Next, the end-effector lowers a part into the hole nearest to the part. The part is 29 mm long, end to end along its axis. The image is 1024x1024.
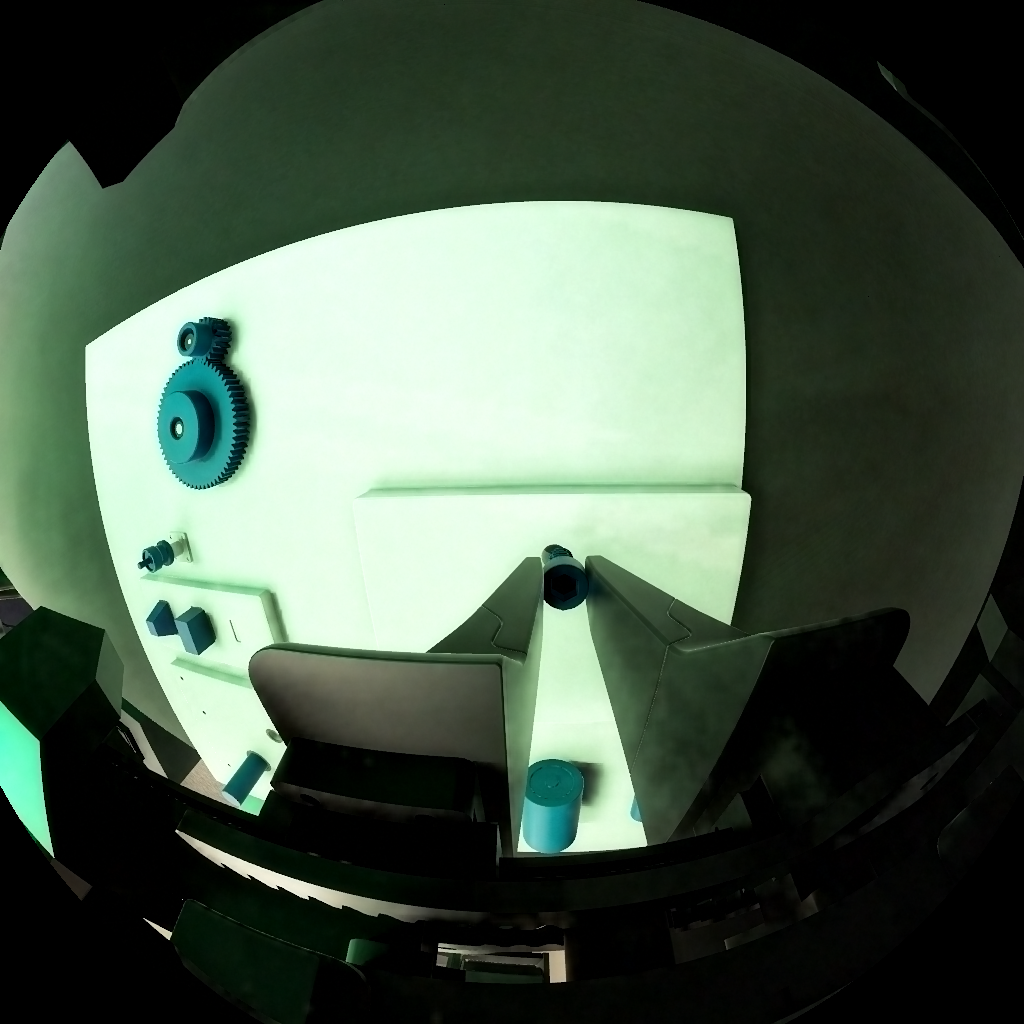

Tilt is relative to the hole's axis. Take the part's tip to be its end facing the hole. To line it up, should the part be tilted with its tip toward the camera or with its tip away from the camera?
Tilt it 6° with its tip toward the camera.

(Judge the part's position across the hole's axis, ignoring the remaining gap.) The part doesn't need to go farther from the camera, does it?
Yes, it does.

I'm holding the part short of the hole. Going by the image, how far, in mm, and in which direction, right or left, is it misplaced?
2 mm, right

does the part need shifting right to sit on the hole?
no
